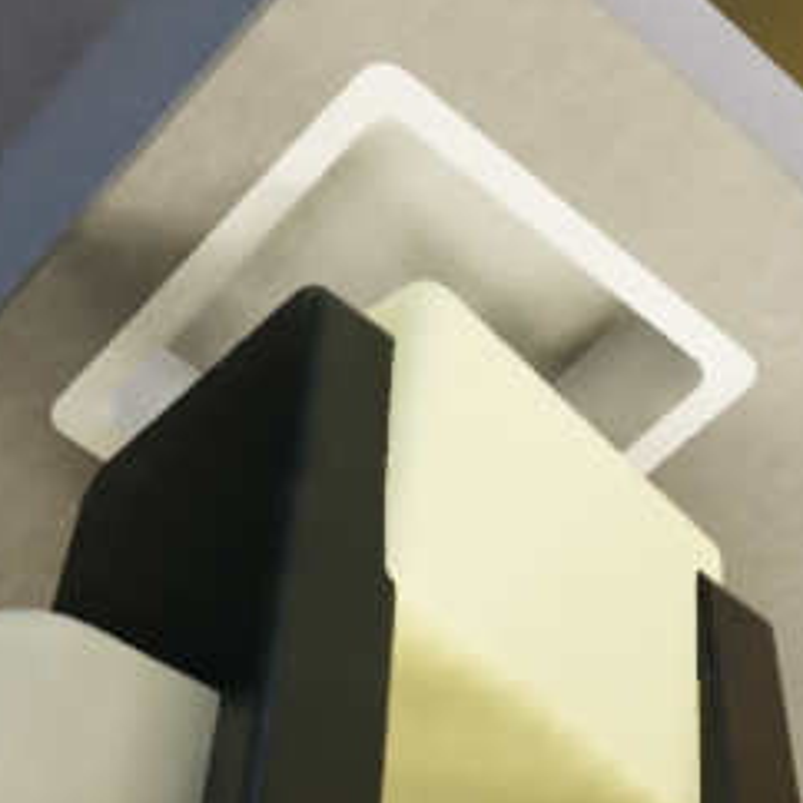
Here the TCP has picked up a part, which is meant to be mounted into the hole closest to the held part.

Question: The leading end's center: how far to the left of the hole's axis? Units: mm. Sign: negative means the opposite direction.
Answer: 0.4
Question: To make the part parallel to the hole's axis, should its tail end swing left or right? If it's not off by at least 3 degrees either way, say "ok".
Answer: right
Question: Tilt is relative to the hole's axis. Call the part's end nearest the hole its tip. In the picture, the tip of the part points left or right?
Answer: right
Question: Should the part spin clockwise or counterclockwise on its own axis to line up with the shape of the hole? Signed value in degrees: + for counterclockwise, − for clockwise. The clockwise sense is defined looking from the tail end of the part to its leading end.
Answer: 6
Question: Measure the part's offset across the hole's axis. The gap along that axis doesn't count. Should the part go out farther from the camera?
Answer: No
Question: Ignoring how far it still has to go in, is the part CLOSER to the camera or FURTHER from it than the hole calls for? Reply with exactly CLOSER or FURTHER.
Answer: FURTHER
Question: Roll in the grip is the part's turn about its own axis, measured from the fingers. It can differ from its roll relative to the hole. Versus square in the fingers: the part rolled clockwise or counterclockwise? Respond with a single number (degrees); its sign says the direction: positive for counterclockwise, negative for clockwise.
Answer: -7
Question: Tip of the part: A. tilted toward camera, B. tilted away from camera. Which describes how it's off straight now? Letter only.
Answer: A
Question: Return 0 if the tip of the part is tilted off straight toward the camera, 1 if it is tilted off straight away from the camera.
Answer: 0
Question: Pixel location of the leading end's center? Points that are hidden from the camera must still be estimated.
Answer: (411, 506)
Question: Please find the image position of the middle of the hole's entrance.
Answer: (403, 394)
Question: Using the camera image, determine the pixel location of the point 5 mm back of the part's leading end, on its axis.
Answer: (402, 568)
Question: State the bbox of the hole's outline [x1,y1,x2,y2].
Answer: [93, 106, 714, 628]
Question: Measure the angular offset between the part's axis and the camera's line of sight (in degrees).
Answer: 48
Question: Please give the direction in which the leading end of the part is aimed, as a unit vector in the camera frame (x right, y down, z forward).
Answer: [0.13, -0.70, 0.70]
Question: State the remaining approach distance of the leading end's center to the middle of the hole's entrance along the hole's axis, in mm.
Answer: 8.0 mm
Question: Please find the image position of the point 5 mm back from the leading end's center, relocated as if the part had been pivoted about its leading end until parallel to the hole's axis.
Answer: (417, 557)
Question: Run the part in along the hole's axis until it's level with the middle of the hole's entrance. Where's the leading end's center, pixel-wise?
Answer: (402, 431)
